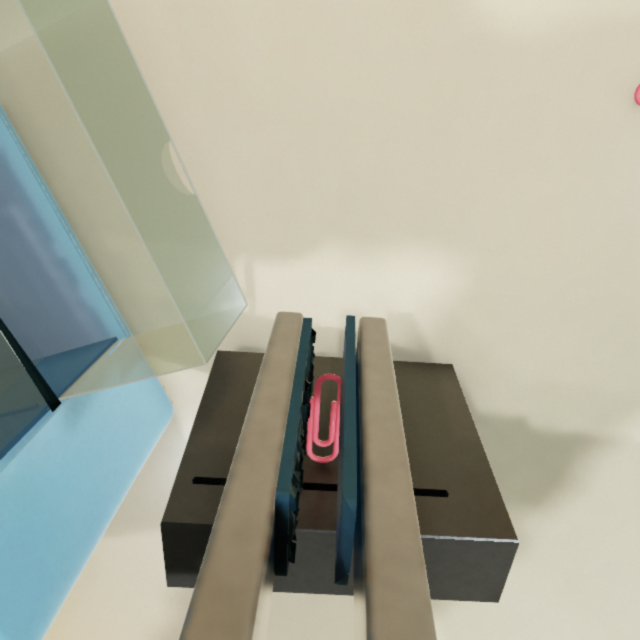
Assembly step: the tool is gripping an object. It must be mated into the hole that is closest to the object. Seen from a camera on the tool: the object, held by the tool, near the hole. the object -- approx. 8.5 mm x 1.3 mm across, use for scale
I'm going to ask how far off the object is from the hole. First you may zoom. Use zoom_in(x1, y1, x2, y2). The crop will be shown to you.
zoom_in(230, 380, 390, 540)
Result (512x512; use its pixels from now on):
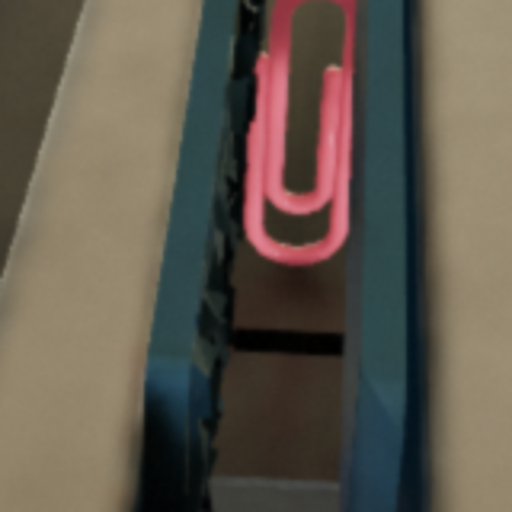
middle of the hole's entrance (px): (291, 342)
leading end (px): (293, 262)
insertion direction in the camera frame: [-0.06, 0.88, 0.48]
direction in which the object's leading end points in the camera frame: [-0.04, 0.84, 0.54]
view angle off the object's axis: 43°

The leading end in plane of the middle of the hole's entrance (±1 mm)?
yes
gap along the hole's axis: 0.7 mm
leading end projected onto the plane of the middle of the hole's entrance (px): (293, 268)

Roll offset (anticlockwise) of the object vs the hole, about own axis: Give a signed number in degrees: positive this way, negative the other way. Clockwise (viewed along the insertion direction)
-1

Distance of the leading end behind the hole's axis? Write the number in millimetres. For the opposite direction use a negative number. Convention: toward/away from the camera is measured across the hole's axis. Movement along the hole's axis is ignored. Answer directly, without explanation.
8.1

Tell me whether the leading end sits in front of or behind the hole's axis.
behind

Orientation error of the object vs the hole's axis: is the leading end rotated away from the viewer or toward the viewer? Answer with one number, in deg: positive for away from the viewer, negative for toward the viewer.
4

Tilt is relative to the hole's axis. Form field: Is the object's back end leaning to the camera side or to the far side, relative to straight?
The back end leans 4° to the camera side.
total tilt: 4°
